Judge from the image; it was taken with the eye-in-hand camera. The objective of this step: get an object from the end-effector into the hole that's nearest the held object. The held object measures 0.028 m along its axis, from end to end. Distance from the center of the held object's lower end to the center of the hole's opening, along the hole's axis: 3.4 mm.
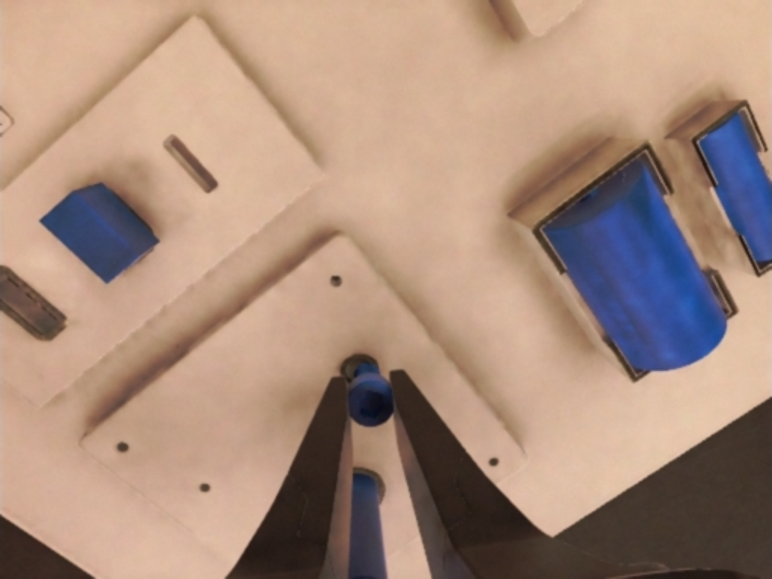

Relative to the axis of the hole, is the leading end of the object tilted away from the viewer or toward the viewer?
away
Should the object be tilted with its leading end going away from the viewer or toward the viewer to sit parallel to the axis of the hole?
toward
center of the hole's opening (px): (359, 370)
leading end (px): (367, 374)
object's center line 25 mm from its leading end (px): (371, 400)
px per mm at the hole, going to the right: 3.1
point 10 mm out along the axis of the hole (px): (361, 386)
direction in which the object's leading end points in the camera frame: [-0.08, -0.10, 0.99]
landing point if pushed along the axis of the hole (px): (366, 369)
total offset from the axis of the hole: 2.3 mm
